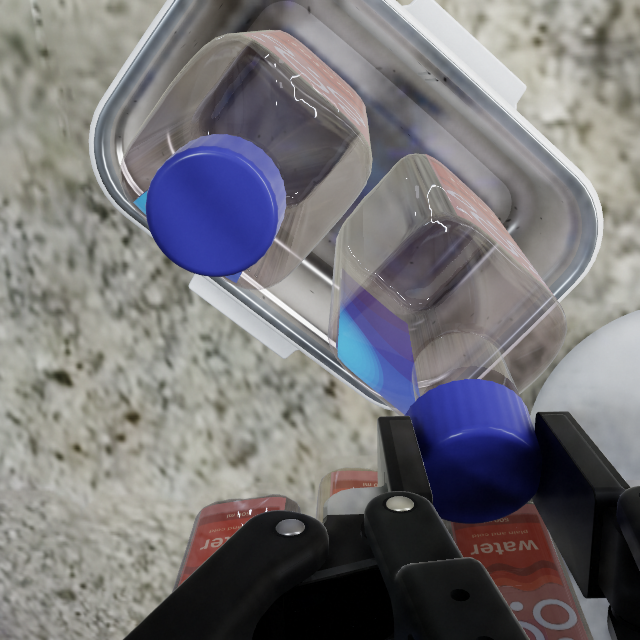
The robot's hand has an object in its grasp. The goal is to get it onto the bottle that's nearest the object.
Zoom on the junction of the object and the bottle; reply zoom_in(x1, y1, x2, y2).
zoom_in(380, 290, 620, 530)
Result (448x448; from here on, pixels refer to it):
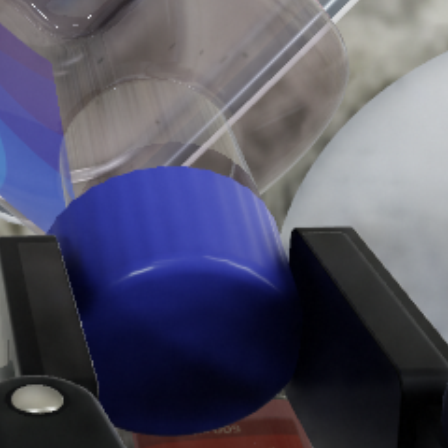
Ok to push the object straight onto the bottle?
No. Swing the object's rear end 12° toward the viewer, pivoting on its leading end. Move the object 2.2 mm to the right. Then guide it straight on.
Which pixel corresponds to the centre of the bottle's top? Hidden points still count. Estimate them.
(167, 229)
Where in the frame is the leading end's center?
(158, 261)
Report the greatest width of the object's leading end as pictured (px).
244
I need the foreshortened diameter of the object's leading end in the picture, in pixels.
179
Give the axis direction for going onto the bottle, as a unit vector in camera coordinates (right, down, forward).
[0.04, -0.37, 0.93]
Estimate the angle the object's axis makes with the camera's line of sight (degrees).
43
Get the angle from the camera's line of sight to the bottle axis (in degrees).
30
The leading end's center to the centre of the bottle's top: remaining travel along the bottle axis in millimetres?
6.6 mm
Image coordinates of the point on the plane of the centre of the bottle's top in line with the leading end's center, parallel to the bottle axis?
(151, 235)
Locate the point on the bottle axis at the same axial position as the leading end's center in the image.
(174, 254)
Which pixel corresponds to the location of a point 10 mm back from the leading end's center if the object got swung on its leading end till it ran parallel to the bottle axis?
(169, 303)
